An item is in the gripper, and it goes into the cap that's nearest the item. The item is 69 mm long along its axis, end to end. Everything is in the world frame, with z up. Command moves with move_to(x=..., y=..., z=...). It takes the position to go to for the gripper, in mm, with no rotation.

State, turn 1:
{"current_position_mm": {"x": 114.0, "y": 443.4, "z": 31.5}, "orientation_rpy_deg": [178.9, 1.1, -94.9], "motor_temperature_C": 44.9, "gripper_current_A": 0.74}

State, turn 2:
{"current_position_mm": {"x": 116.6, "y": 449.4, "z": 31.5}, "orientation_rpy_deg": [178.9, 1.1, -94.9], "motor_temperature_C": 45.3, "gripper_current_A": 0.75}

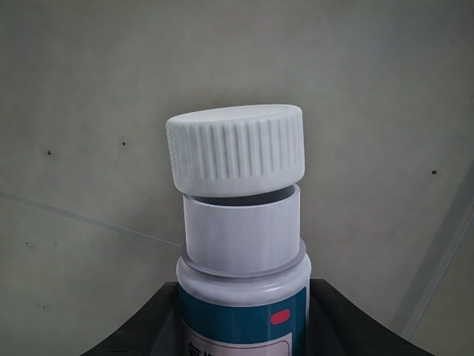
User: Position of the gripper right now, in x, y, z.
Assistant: {"x": 116.6, "y": 449.4, "z": 31.5}
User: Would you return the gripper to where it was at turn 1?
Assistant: move_to(x=114.0, y=443.4, z=31.5)
